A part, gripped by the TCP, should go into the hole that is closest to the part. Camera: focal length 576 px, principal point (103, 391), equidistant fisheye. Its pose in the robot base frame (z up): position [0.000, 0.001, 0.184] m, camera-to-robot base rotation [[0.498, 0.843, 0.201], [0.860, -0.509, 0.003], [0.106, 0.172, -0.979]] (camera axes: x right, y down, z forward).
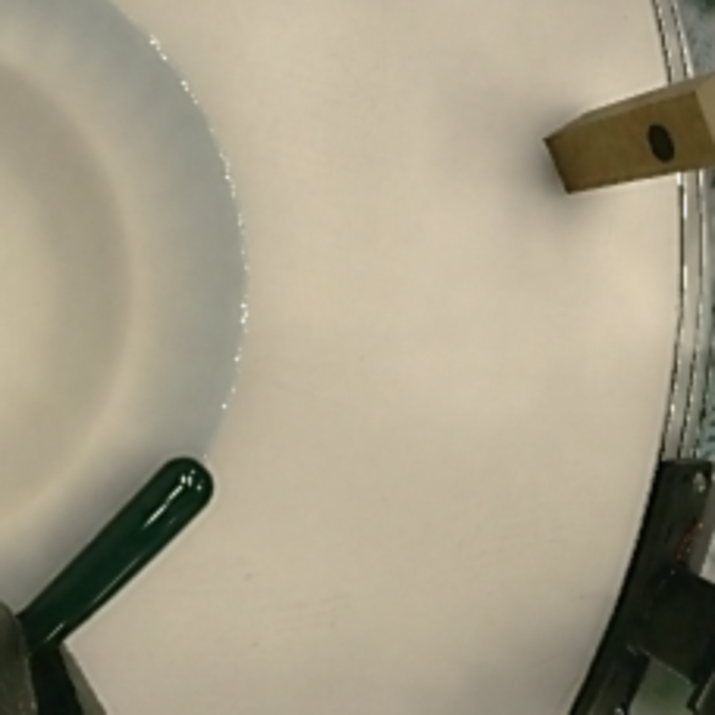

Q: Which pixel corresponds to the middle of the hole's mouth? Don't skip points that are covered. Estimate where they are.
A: (660, 143)
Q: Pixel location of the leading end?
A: (204, 465)
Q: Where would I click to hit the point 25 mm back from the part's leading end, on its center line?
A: (126, 543)
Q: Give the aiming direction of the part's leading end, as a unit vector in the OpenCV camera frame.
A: [0.70, -0.71, 0.05]
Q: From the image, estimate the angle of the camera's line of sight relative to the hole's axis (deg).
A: 30°
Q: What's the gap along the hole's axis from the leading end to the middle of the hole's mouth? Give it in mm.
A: Unclear from this far: about 204 to 231 mm. A closer look would help.
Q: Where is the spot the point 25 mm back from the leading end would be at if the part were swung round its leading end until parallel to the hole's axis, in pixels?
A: (109, 521)
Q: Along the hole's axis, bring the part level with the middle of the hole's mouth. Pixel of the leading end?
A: (660, 142)
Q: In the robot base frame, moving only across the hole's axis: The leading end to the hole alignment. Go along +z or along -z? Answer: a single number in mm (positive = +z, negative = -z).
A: 0.2
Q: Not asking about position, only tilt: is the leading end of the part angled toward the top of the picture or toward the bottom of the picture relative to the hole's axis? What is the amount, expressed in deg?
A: up, 15°
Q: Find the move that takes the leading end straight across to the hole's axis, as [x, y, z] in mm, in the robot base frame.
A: [0.3, 0.0, 0.2]
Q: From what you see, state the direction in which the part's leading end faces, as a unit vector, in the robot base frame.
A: [-0.24, 0.97, -0.10]
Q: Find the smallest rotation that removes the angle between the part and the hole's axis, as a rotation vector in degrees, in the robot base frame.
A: [6, 0, -14]
